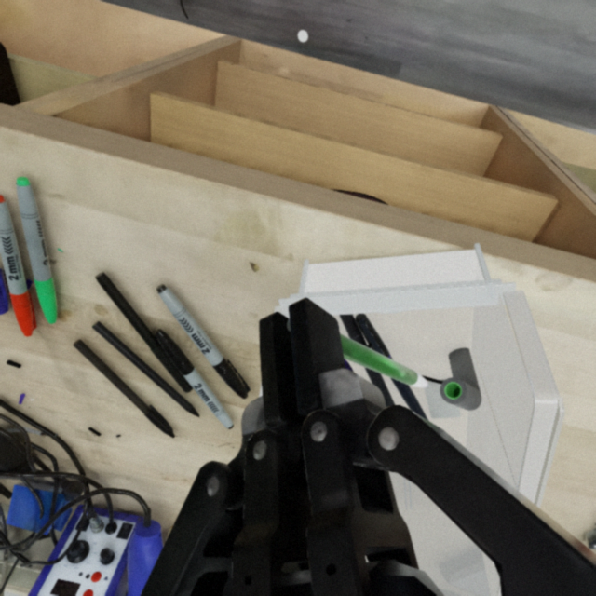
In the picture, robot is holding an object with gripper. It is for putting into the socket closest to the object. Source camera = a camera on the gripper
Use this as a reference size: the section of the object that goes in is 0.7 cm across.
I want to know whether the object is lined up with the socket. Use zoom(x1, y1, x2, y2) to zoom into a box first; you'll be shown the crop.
zoom(390, 340, 490, 440)
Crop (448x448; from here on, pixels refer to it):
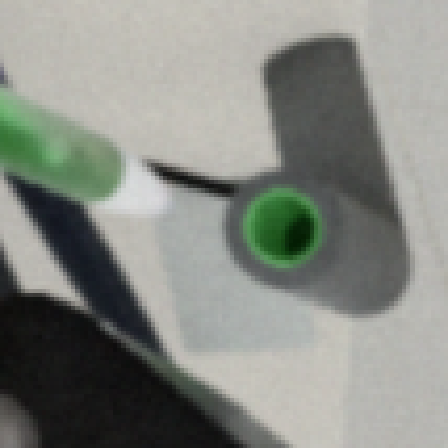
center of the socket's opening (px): x=282, y=227
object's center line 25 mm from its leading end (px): x=109, y=177
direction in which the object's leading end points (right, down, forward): [0.55, 0.30, 0.78]
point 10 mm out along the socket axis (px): x=261, y=217
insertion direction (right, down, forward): [0.57, 0.31, 0.76]
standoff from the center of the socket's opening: 17 mm
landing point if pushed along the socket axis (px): x=208, y=221
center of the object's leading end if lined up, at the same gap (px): x=247, y=210
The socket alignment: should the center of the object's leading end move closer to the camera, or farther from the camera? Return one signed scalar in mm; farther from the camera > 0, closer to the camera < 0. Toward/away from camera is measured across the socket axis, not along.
-10
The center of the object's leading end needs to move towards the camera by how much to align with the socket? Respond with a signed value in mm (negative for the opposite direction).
10
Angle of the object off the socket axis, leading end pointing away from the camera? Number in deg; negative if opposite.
1
